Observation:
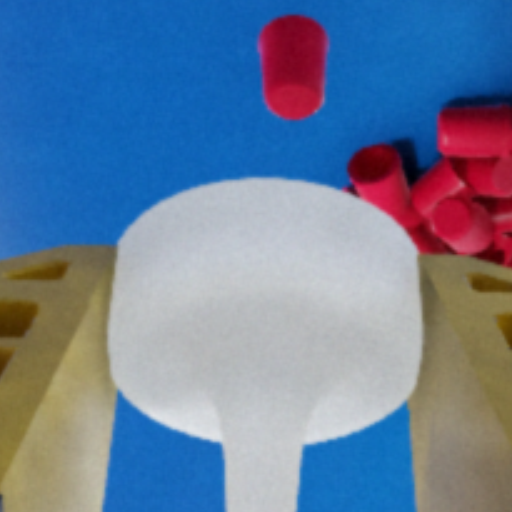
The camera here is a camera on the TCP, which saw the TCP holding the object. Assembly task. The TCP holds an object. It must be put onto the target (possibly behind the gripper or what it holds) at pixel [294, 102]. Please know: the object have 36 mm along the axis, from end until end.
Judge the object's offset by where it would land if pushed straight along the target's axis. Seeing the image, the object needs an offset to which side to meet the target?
The right
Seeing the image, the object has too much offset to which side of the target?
The left
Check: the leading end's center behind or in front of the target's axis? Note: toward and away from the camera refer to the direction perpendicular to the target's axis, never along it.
in front
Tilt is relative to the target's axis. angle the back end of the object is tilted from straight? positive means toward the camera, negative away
-3°
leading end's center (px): x=267, y=277
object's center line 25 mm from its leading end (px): x=261, y=492
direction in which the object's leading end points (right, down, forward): [0.00, -0.78, 0.63]
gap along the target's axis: 29 mm
